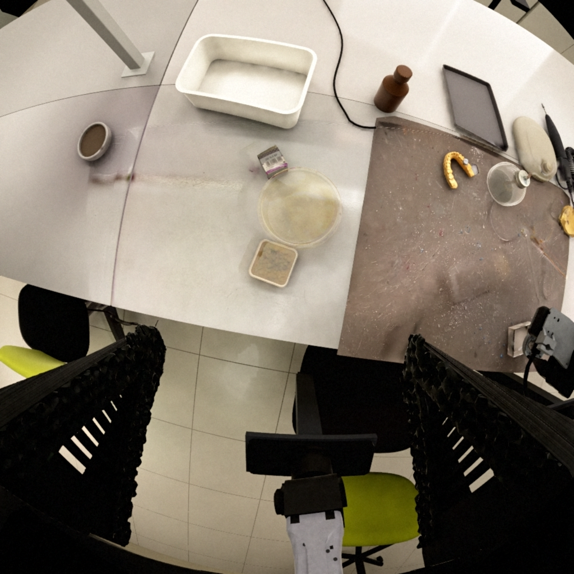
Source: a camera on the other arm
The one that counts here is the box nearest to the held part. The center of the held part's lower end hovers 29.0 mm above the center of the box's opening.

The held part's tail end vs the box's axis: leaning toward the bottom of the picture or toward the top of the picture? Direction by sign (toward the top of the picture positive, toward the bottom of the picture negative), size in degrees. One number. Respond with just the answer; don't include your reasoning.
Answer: 4
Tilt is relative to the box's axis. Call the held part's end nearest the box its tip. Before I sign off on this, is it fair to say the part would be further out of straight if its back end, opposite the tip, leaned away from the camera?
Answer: No
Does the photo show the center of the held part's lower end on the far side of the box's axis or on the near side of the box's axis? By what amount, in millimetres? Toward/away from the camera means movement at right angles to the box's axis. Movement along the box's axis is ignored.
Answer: Unclear from this view: probably between 14 mm to the near side and 1 mm to the near side. I'd look again from closer, or from another side.
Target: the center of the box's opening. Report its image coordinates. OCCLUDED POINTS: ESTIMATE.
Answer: x=524, y=340
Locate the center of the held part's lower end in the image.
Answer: x=532, y=344
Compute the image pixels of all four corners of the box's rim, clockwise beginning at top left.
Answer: x=514, y=329, x=533, y=323, x=532, y=349, x=513, y=357
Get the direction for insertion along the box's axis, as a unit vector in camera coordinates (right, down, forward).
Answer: [0.02, -0.09, 1.00]
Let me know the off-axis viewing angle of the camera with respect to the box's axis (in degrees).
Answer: 48 deg
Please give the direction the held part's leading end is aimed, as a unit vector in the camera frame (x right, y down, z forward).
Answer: [0.22, 0.04, 0.97]
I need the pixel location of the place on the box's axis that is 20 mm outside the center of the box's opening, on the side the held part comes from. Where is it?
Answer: x=531, y=342
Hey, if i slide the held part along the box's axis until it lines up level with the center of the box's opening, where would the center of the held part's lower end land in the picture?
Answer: x=522, y=340
